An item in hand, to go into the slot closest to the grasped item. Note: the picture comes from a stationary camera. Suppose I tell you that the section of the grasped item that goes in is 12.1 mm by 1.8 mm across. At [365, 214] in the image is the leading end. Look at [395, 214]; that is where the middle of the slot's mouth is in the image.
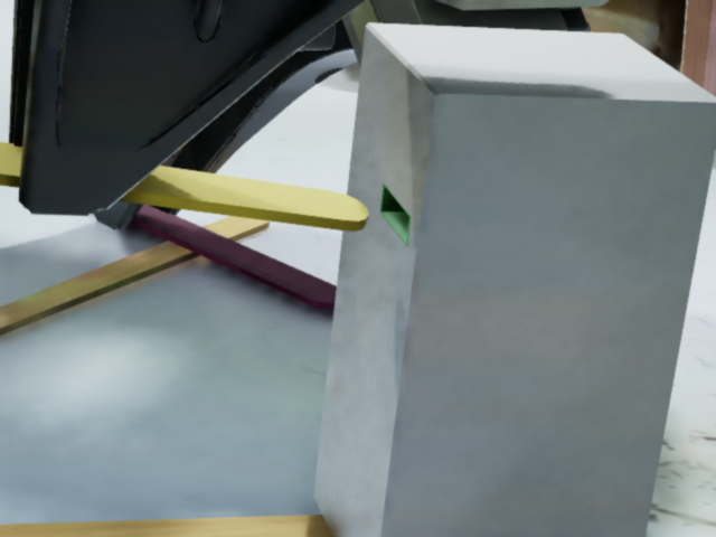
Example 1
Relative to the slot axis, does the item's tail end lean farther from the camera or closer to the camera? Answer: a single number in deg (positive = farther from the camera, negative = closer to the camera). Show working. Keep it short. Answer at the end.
If it were straight, the item would be seen about 74° from end-on
It's seen about 70° from end-on
Its tail end leans 74 - 70 = 4° closer to the camera, so its leading end points farther from the camera
So: -4
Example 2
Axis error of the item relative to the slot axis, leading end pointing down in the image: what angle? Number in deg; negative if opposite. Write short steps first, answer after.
Leading end at [365, 214]
50 mm back along its center line: [56, 171]
If it were straight, that would be at [50, 209]
The difference has a component of 38.6 px up in the image
At about 6.6 px/mm, that's 38.6 / 6.6 = 5.8 mm
Its tail end leans asin(5.8 / 50) = 7° that way, so its leading end points down in the image
So: 7
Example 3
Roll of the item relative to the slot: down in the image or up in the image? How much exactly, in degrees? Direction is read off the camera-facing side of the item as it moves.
down, 4°
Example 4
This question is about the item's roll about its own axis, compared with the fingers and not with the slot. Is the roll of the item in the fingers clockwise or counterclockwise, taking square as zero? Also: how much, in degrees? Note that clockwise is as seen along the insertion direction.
clockwise, 3°
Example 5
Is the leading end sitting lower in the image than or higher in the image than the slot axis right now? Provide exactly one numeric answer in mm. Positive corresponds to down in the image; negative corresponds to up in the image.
0.1
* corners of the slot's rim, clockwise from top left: [384, 185], [409, 216], [406, 244], [381, 211]
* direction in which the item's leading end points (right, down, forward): [0.93, 0.12, 0.34]
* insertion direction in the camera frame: [0.96, 0.01, 0.27]
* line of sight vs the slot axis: 73°
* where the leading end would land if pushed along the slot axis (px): [394, 214]
